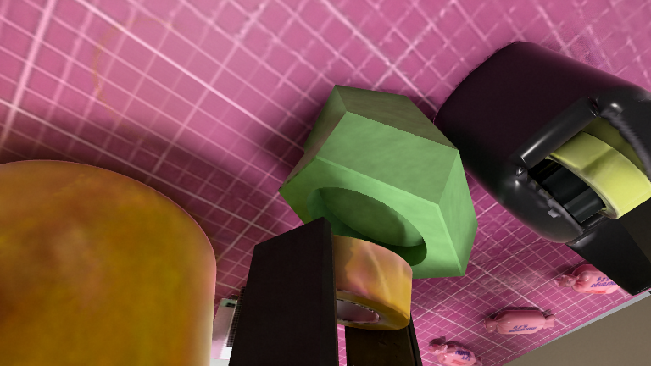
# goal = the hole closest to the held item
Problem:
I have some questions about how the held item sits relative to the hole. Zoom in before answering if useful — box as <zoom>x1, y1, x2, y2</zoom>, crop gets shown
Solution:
<zoom>230, 116, 480, 366</zoom>
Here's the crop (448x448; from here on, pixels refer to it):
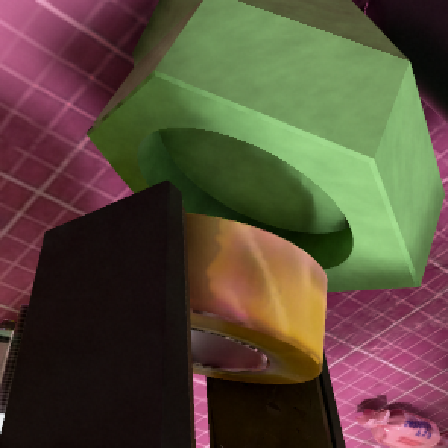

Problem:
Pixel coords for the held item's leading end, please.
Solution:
[208, 264]

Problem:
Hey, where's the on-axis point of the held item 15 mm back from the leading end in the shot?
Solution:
[194, 343]

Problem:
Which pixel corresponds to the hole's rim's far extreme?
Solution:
[218, 243]

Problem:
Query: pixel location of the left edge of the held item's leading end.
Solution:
[98, 237]

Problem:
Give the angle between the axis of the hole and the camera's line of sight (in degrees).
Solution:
64 degrees

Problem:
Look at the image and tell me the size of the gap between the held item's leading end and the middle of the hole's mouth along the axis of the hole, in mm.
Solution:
12.2 mm

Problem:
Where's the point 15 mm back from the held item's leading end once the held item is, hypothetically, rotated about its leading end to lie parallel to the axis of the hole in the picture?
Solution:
[173, 335]

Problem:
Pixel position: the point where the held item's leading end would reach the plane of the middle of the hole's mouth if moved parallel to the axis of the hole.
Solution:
[234, 214]

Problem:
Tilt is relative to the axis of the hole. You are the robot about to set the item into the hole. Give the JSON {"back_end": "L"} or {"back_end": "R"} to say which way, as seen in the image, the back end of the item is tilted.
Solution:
{"back_end": "R"}

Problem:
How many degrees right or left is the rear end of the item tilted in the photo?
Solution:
15° right.

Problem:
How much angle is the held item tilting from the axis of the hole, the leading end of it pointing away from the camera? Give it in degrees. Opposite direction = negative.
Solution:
2

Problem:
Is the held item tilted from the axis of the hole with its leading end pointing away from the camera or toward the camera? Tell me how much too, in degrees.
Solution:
Away, 2 degrees

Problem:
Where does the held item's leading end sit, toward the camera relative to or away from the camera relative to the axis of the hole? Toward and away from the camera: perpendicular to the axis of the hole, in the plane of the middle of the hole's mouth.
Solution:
Away
